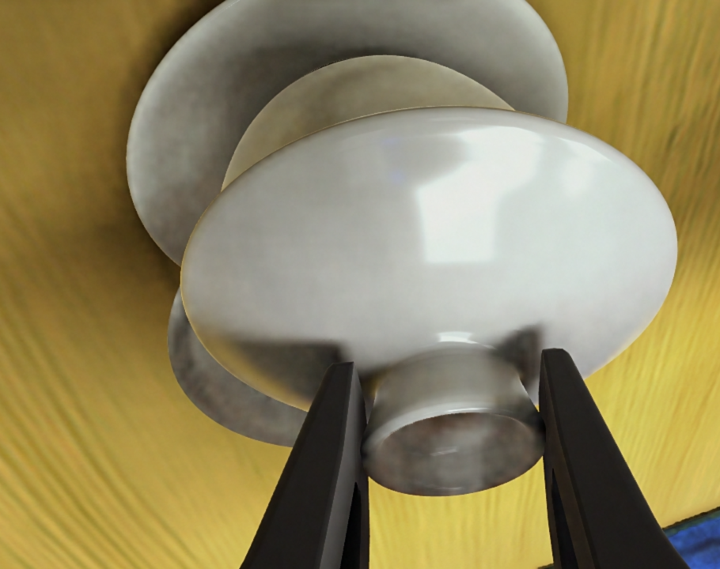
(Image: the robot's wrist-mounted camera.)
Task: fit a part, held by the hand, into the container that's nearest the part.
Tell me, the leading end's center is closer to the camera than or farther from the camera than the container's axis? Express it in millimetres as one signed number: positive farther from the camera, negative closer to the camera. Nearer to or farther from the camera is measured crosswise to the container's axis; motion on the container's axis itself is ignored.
-19.8
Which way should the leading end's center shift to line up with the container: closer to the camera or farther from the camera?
farther
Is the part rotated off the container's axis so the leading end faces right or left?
right
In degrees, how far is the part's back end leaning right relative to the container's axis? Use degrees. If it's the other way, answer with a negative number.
-13
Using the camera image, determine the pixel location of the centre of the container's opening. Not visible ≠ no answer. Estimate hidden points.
(424, 312)
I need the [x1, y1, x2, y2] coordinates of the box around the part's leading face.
[183, 100, 675, 412]
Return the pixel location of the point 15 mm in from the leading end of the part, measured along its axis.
(446, 371)
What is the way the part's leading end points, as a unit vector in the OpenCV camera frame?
[-0.13, -0.78, 0.61]
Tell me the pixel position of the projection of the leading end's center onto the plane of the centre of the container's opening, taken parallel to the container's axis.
(415, 238)
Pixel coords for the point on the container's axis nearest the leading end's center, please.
(444, 361)
